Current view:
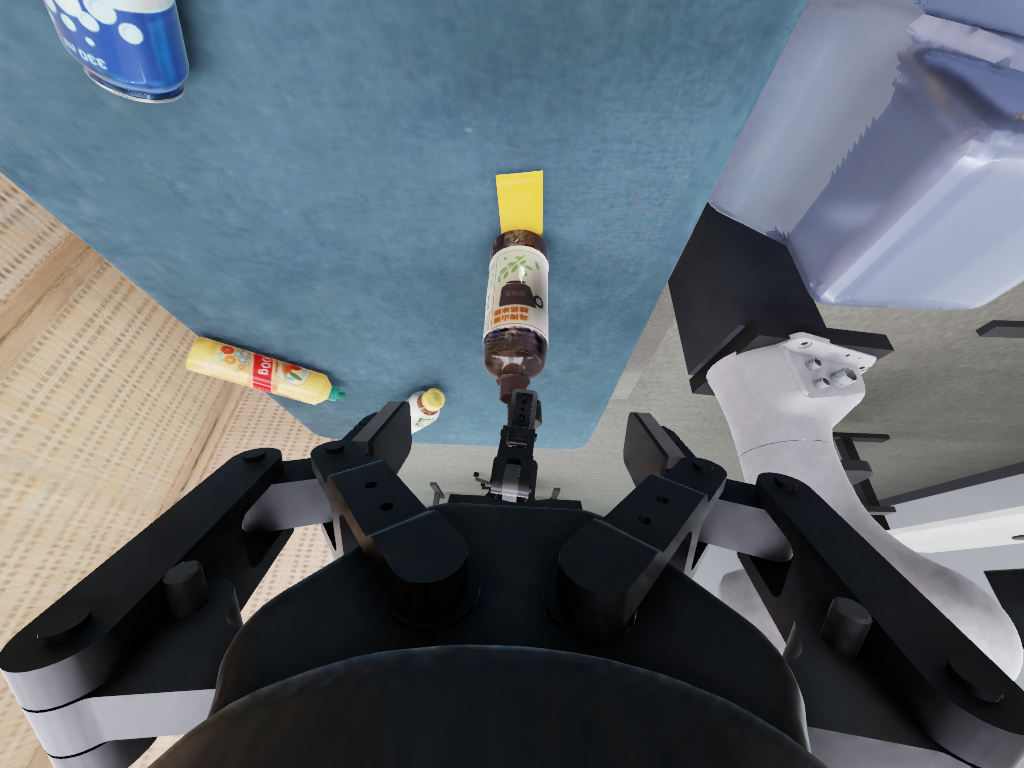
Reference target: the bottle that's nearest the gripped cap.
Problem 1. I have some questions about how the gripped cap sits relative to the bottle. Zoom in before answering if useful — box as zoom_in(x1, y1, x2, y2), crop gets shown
zoom_in(470, 350, 570, 450)
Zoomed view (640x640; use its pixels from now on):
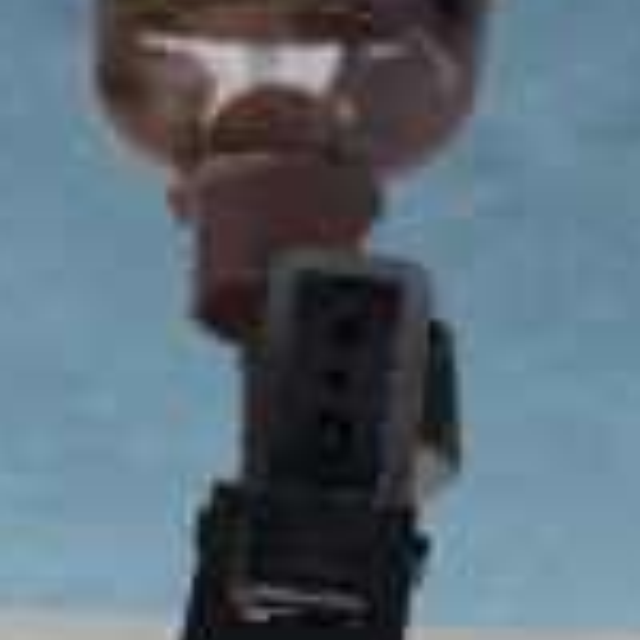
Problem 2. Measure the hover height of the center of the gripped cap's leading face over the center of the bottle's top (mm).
4.8
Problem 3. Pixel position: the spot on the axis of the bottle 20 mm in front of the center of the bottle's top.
[265, 443]
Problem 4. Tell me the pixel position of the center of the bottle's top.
[271, 313]
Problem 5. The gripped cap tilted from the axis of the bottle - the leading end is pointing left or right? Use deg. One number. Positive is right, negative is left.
-4
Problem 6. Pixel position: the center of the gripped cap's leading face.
[345, 350]
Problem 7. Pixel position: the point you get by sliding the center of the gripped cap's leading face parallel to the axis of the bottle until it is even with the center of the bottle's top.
[346, 319]
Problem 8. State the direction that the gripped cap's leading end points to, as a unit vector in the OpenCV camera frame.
[-0.03, -0.86, 0.50]
